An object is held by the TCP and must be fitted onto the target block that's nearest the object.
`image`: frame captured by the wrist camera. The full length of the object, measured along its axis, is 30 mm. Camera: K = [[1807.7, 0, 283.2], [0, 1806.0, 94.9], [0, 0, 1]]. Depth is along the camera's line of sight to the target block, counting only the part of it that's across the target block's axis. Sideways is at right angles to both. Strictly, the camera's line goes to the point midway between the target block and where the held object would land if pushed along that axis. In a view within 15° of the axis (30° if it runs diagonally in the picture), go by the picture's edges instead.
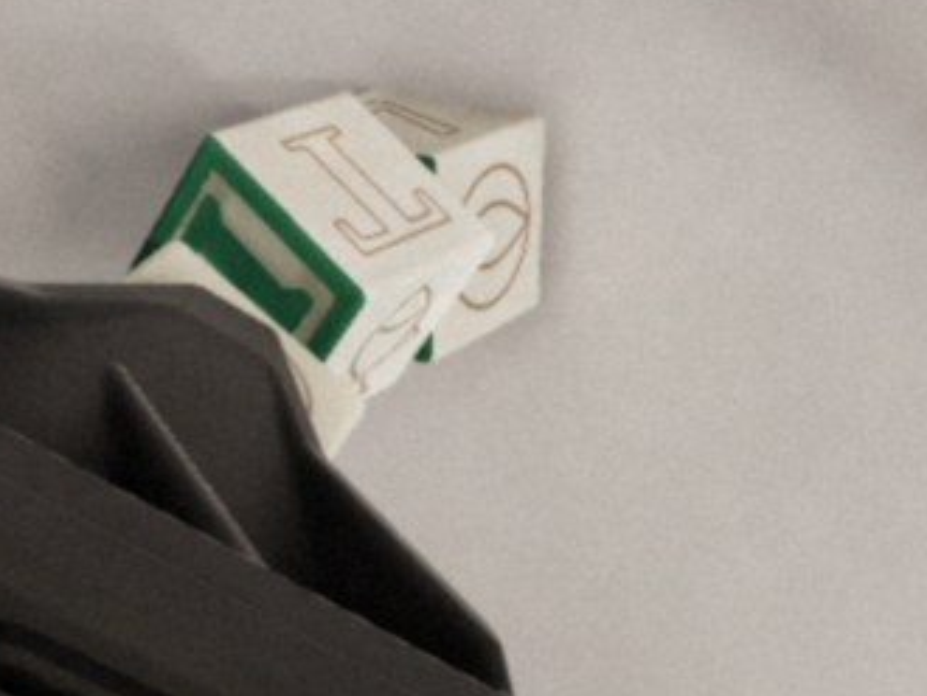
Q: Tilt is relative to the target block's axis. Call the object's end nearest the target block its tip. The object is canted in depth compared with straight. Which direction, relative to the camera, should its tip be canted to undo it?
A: Toward the camera

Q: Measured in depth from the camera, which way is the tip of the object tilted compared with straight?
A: Away from the camera

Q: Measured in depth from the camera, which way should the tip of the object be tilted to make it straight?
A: Toward the camera

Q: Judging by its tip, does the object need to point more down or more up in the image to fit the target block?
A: down

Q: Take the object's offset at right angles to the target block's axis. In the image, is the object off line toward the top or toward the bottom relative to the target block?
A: Toward the bottom

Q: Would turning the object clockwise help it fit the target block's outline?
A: No.
